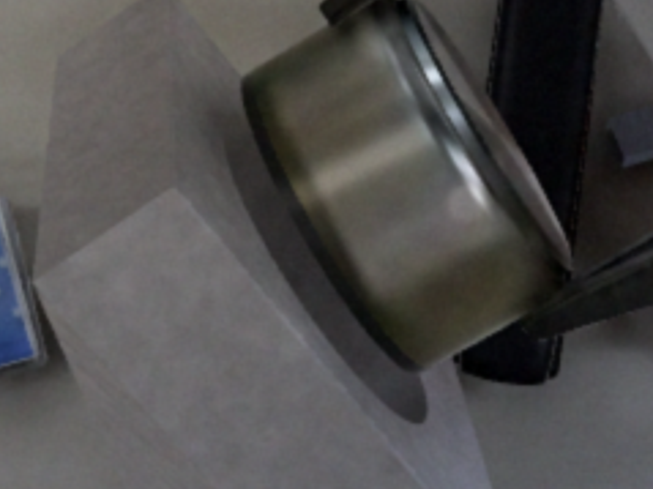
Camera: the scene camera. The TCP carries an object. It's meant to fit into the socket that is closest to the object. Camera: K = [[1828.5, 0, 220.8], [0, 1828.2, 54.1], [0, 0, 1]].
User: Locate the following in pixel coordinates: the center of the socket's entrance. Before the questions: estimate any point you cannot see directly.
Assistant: [327, 271]

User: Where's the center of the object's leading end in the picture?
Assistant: [333, 221]

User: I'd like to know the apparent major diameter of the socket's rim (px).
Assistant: 353 px

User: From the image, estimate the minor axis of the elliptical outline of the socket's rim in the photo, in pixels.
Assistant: 72 px

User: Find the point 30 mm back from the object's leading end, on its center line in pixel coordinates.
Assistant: [459, 148]

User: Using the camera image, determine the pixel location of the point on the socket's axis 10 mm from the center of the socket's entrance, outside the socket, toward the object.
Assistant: [367, 244]

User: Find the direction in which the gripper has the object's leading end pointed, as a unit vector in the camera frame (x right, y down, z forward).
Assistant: [-0.84, 0.51, 0.19]

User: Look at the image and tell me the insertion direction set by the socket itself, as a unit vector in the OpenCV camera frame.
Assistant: [-0.80, 0.56, 0.19]

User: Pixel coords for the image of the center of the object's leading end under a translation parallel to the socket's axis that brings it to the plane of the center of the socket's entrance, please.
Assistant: [308, 238]

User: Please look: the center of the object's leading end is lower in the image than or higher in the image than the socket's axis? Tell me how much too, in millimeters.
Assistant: Higher, 7.7 mm

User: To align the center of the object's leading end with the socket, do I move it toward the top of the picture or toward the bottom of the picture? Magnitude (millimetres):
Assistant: Down, 7.7 mm

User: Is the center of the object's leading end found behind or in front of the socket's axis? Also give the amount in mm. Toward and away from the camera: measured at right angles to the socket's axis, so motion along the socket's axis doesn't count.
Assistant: Hard to tell from this view: somewhere between 7.0 mm in front and 5.0 mm behind. I'd look again from closer, or from another side.

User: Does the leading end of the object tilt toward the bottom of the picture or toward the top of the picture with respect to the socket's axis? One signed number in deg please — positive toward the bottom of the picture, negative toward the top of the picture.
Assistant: -4

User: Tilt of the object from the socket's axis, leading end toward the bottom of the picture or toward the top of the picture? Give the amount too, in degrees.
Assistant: Up, 4°

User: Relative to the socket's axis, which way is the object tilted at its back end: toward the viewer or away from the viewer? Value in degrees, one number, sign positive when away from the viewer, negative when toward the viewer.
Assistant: 0
